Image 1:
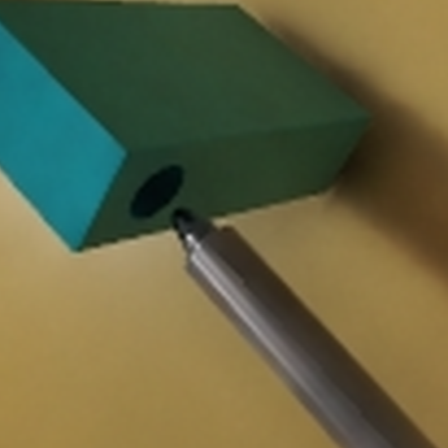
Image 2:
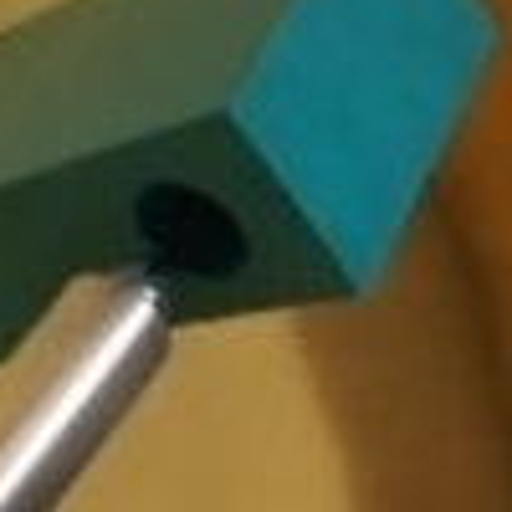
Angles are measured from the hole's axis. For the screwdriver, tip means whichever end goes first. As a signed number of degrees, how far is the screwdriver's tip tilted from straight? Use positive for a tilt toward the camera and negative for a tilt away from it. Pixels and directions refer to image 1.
+3°
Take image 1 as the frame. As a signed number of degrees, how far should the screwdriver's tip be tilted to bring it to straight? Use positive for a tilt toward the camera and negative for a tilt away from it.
-3°
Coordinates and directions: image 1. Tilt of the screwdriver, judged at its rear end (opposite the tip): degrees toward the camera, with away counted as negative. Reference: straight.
-3°
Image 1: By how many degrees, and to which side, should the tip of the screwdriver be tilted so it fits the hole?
2° to the left
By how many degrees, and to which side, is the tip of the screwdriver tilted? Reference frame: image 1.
2° to the right
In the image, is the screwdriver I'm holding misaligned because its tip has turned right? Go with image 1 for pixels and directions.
Yes
